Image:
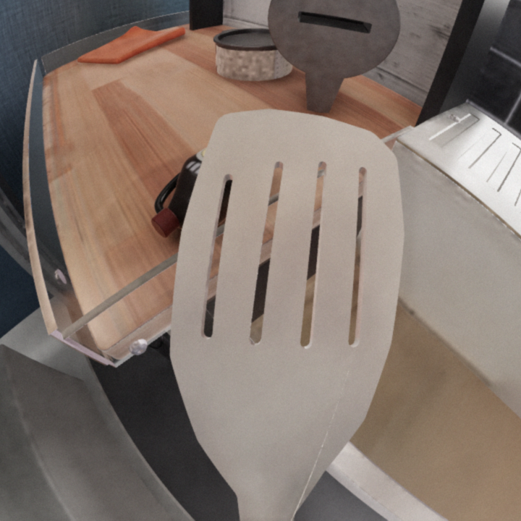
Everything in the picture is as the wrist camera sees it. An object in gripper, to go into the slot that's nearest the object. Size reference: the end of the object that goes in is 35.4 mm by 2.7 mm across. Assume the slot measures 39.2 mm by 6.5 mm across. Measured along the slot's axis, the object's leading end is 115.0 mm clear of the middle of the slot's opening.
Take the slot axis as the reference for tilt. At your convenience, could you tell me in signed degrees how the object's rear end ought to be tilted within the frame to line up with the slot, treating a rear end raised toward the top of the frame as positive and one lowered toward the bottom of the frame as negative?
+19.4°
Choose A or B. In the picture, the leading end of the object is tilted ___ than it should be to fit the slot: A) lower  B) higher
B
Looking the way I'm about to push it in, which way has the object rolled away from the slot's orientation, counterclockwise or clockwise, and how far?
Clockwise, 3.2°.
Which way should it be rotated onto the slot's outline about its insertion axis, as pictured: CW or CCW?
CCW
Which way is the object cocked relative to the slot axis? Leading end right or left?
Right
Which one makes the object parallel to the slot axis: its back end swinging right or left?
Right
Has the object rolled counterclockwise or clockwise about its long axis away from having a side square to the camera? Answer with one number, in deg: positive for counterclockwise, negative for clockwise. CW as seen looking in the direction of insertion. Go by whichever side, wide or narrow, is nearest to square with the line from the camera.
-6.2
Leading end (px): (310, 117)
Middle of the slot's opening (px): (334, 21)
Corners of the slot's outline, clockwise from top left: (298, 11), (372, 23), (369, 34), (297, 22)
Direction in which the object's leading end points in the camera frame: [0.08, -0.96, 0.28]
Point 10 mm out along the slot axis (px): (335, 25)
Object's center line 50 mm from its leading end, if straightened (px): (289, 425)
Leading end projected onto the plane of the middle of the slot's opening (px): (318, 20)
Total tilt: 19.5 degrees
